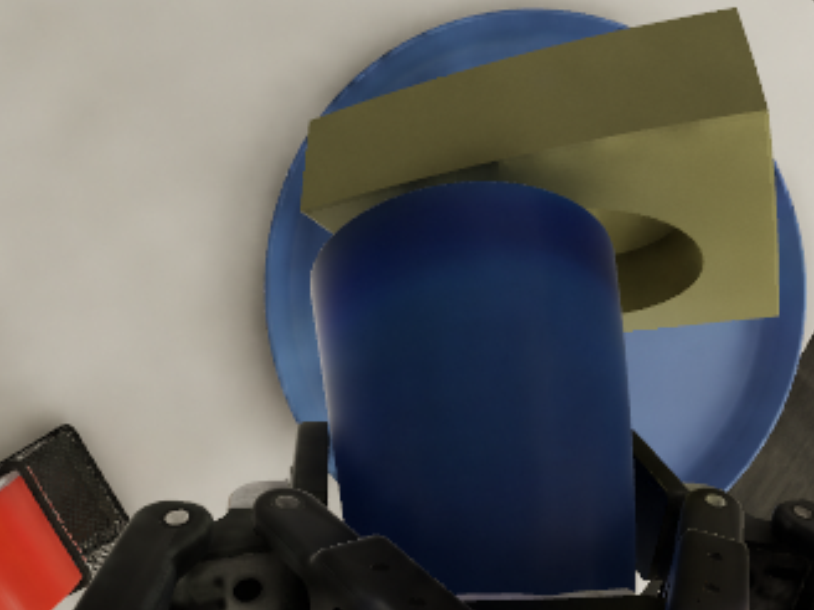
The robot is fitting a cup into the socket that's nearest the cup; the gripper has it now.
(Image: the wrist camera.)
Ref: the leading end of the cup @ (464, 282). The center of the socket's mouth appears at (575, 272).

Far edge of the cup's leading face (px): (477, 352)
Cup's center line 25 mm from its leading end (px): (475, 373)
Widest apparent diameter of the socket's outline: 257 px
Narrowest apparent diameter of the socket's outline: 109 px
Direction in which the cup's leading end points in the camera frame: [-0.02, -0.92, 0.40]
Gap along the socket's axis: 16 mm
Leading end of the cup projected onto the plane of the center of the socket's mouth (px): (464, 225)
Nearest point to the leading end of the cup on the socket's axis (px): (577, 323)
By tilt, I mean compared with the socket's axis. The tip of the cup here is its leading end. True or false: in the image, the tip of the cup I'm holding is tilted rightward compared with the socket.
False
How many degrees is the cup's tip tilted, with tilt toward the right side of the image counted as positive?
-7.7°
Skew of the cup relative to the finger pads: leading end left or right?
Left
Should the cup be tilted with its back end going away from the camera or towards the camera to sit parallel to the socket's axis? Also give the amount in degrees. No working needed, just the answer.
9.6° away
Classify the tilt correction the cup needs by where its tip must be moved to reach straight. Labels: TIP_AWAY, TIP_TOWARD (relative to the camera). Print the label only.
TIP_TOWARD
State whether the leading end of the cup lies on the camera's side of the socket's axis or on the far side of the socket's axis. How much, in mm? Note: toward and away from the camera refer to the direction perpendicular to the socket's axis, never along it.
30 mm to the camera's side
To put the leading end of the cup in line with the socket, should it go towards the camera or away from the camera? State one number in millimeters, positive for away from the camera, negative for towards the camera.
+30
